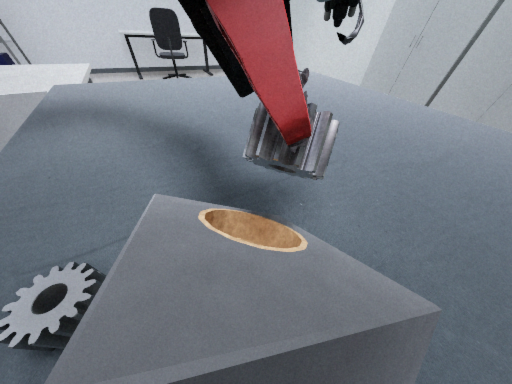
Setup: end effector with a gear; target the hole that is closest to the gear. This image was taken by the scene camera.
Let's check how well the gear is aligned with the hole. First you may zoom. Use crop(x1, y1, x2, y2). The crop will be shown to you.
crop(170, 130, 350, 310)
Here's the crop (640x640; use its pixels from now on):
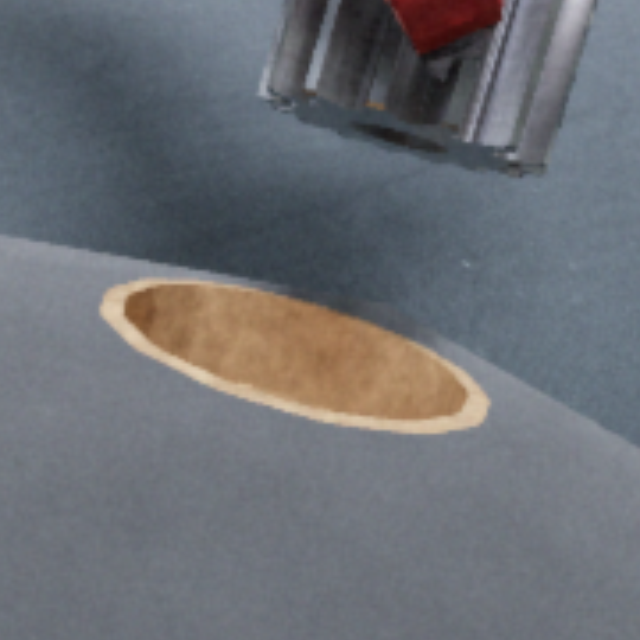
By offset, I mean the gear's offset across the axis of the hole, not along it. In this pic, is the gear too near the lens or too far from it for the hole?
Too far
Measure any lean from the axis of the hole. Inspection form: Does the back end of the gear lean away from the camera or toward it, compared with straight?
The back end leans 2° away from the camera.
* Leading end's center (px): (397, 138)
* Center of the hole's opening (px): (297, 338)
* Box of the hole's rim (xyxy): [122, 284, 467, 420]
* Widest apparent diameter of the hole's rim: 355 px
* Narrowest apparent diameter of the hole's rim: 98 px
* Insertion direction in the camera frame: [-0.26, 0.96, 0.07]
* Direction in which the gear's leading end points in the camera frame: [-0.28, 0.96, 0.04]
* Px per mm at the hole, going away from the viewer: 2.1
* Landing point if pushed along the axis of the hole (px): (343, 327)
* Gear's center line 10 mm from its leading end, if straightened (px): (416, 71)
